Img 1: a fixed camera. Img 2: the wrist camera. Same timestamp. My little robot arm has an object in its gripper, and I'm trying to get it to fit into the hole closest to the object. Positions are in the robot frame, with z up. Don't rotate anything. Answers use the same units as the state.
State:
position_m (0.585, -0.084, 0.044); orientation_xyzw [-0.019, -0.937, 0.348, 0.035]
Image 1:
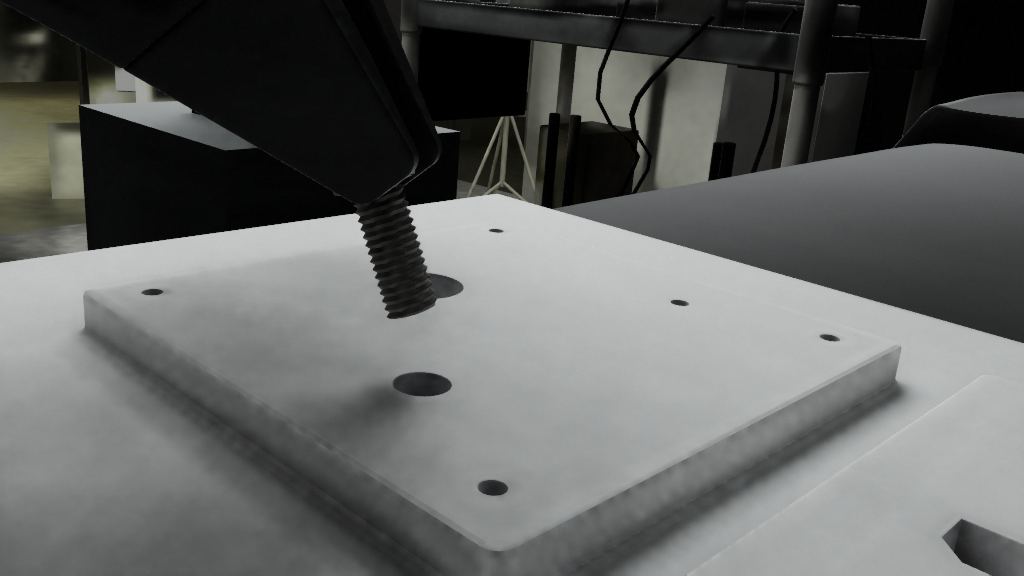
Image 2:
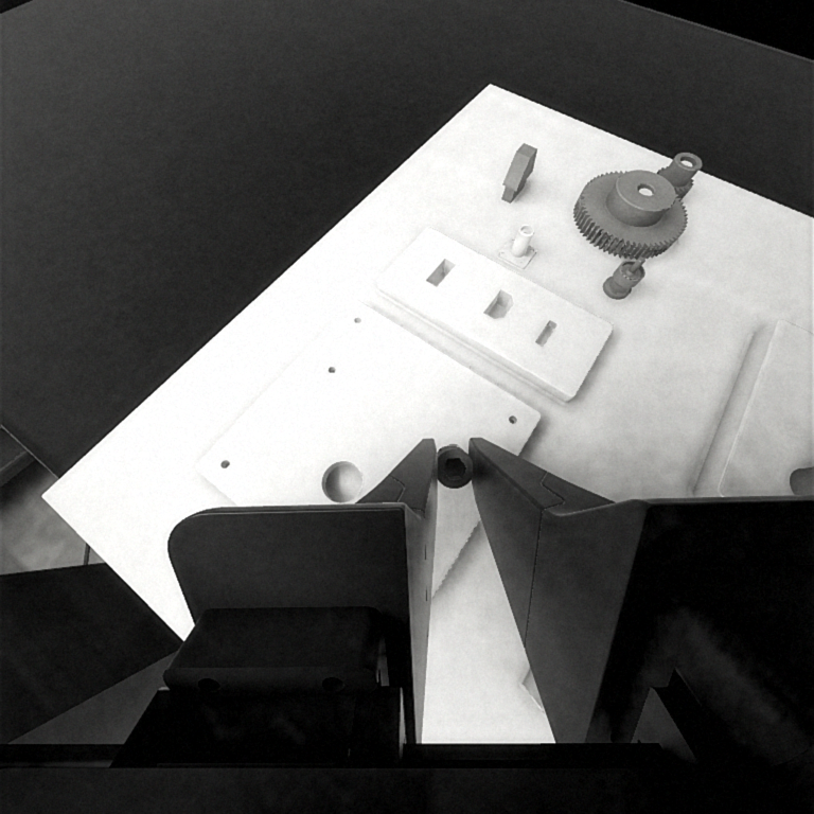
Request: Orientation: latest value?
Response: [-0.019, -0.937, 0.348, 0.035]
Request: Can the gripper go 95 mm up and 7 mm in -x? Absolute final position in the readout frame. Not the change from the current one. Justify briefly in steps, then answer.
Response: Now at (0.585, -0.084, 0.044)
Move by (-0.007, 0.000, 0.095)
x: 0.585 - 0.007 = 0.578
y: -0.084 + 0.000 = -0.084
z: 0.044 + 0.095 = 0.139
Answer: (0.578, -0.084, 0.139)
